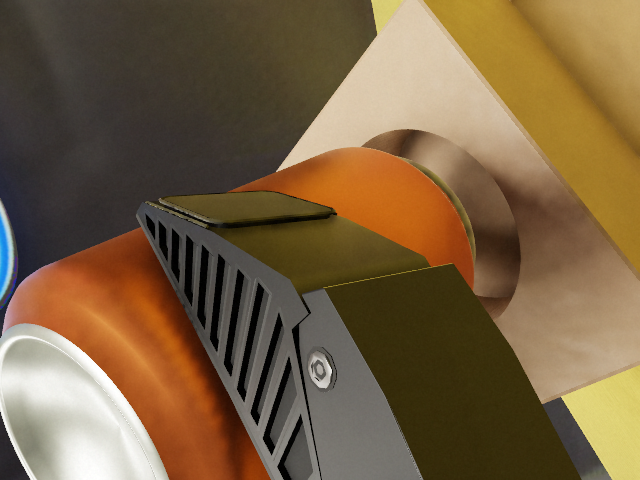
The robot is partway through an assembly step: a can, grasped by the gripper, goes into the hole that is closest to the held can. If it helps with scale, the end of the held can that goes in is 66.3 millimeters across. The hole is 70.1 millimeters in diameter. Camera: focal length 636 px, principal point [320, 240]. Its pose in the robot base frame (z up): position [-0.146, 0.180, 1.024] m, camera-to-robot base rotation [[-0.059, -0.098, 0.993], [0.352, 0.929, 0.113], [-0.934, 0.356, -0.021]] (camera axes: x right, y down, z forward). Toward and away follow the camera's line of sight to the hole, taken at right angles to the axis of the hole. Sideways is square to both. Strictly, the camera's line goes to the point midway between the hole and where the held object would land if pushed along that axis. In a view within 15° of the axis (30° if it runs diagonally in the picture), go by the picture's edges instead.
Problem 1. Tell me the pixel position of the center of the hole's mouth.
[418, 237]
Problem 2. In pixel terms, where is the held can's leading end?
[393, 239]
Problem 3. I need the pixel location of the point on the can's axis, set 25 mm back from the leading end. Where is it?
[350, 269]
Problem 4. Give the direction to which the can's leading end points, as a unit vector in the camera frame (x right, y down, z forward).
[0.57, -0.33, 0.75]
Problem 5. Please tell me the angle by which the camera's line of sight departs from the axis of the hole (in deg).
42
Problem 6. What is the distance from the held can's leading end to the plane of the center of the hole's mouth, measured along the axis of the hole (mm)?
10
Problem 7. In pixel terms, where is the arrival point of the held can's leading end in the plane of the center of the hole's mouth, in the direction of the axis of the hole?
[412, 229]
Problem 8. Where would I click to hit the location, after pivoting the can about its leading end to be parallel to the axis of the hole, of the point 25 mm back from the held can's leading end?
[340, 269]
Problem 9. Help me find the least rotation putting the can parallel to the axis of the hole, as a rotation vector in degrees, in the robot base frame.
[1, 8, 1]
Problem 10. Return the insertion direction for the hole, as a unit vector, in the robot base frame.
[0.64, 0.00, -0.77]
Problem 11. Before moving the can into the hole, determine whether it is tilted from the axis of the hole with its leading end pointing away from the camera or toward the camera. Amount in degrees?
8 deg away
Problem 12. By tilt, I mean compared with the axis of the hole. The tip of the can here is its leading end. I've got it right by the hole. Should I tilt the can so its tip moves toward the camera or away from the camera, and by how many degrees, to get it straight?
Tip toward the camera, 8°
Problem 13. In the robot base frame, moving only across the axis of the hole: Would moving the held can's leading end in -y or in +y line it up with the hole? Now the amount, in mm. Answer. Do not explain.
3 mm +y
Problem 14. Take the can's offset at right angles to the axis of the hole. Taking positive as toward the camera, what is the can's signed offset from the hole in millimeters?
-1 mm
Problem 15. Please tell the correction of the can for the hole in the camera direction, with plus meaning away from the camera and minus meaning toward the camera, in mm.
-1 mm
